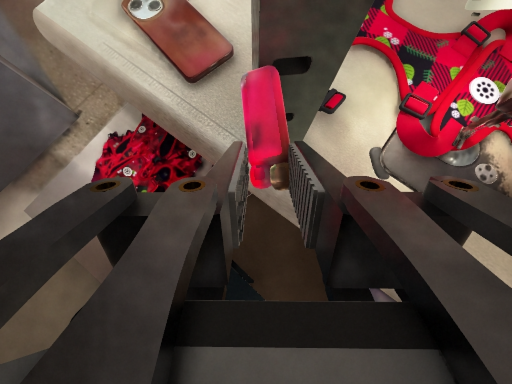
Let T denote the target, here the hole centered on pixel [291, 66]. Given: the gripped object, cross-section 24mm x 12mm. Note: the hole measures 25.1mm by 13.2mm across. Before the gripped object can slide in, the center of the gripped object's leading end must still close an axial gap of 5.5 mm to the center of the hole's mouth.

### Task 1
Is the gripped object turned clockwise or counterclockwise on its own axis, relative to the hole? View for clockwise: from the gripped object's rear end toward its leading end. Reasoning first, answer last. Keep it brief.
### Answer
Across its leading end, its midline runs from x=243, y=78 to x=274, y=68
Matched to the hole, that would run from x=242, y=74 to x=274, y=71
So it's rolled about 16° counterclockwise
Final answer: Counterclockwise
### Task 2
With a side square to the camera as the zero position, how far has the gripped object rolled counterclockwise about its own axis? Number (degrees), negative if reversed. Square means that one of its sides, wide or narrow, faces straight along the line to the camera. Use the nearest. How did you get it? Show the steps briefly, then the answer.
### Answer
Across its leading end, its midline runs from x=243, y=78 to x=274, y=68
Square to the camera, that would run from x=243, y=76 to x=275, y=70
So it's rolled about 8° counterclockwise
Final answer: +8
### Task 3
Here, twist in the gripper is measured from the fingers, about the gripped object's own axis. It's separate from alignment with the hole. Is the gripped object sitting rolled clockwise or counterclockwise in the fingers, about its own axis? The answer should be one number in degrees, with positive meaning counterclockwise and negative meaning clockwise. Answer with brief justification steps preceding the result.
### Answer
Across its leading end, its midline runs from x=243, y=78 to x=274, y=68
Square in the fingers, that would run from x=242, y=75 to x=275, y=71
So it's rolled about 14° counterclockwise
Final answer: +14
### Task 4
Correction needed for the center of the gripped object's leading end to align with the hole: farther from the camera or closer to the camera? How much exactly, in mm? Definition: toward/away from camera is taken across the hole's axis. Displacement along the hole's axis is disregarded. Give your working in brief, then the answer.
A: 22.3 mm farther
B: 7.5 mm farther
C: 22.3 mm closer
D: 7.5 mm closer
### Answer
Leading end at x=259, y=73, hole at x=291, y=66
Gap along the axis ≈ 5.5 mm
Pushed straight in, it lands at x=257, y=65
Its miss has a component of 9.6 px closer to the camera
Scale that way ≈ 1.28 px/mm
Offset = 9.6 / 1.28 = 7.5 mm
Final answer: B
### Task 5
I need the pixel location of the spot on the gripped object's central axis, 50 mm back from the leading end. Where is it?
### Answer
x=268, y=148
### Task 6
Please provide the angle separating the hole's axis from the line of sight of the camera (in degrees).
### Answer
47°
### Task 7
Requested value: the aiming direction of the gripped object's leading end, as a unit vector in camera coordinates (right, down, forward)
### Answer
[-0.11, -0.97, 0.20]
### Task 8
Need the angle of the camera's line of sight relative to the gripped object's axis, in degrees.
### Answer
48°
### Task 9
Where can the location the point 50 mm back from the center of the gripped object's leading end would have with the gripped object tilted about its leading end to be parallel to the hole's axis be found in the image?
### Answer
x=269, y=147
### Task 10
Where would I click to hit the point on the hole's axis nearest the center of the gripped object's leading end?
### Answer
x=292, y=73
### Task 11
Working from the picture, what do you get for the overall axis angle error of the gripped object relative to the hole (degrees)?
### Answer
1°
